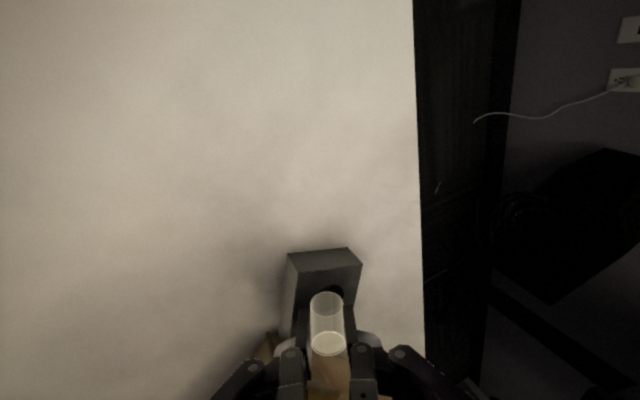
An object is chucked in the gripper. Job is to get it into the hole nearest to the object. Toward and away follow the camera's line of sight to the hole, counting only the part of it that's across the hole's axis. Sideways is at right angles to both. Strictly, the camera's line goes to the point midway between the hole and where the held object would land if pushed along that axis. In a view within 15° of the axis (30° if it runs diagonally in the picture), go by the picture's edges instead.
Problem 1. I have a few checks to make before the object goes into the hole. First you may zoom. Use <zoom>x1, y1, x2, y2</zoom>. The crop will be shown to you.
<zoom>270, 270, 370, 370</zoom>
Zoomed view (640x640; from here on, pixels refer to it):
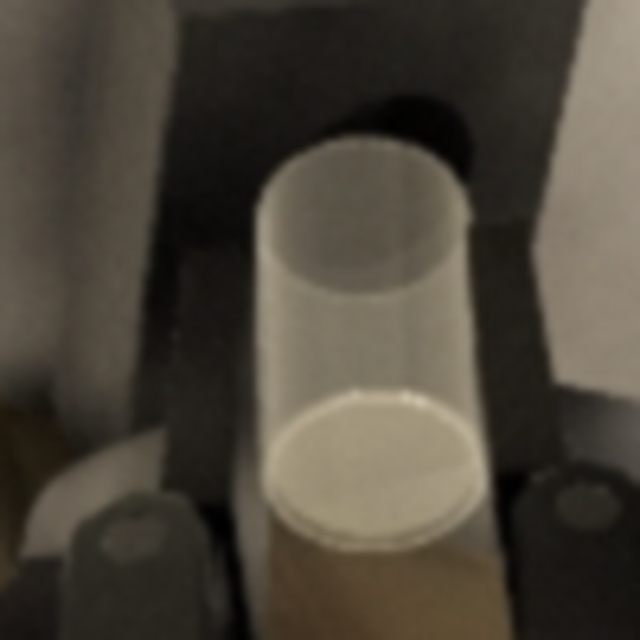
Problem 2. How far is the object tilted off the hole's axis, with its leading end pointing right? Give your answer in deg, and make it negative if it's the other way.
20
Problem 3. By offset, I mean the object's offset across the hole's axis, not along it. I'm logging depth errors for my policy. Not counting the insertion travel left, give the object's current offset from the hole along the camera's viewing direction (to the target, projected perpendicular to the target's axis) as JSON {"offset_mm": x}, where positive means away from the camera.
{"offset_mm": -4.7}
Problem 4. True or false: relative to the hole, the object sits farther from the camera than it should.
False
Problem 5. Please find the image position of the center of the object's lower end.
(363, 219)
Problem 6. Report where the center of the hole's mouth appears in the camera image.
(378, 182)
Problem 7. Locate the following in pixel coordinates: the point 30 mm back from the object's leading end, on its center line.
(373, 449)
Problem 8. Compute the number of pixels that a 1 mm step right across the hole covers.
8.6
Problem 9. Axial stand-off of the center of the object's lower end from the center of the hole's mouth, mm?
7.2 mm
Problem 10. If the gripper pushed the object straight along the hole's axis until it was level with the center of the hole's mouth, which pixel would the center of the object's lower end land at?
(337, 177)
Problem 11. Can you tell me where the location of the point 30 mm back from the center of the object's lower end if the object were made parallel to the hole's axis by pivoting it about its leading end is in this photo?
(488, 427)
